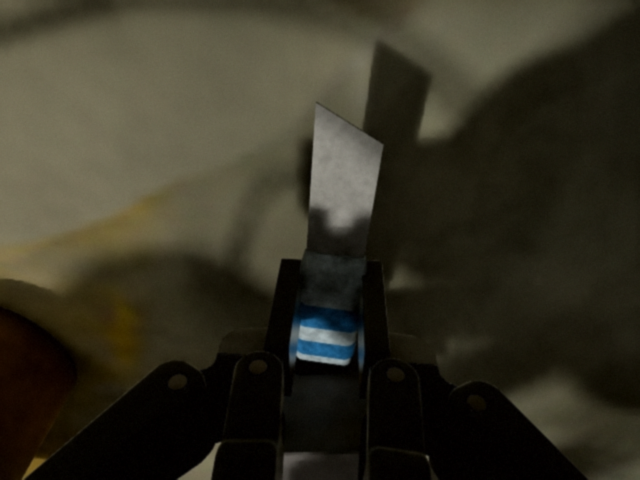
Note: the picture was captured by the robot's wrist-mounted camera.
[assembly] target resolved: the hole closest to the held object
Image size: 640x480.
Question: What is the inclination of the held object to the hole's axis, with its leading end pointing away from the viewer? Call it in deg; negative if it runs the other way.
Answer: 3

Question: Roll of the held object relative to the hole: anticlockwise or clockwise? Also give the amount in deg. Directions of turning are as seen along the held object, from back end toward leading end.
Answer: clockwise, 5 degrees

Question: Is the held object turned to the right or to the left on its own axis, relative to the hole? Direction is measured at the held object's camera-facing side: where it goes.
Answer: left

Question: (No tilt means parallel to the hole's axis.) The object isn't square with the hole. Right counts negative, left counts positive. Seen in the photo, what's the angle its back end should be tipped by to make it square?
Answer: 10°

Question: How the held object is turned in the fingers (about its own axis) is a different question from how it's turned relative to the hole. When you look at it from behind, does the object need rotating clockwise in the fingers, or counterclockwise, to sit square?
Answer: counterclockwise
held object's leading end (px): [322, 358]
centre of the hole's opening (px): [322, 364]
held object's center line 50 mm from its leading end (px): [334, 261]
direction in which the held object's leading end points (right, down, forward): [-0.07, 0.78, 0.62]
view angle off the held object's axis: 36 degrees
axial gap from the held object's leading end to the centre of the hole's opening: 4.4 mm
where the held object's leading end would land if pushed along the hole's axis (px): [324, 365]
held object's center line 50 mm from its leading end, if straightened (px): [307, 259]
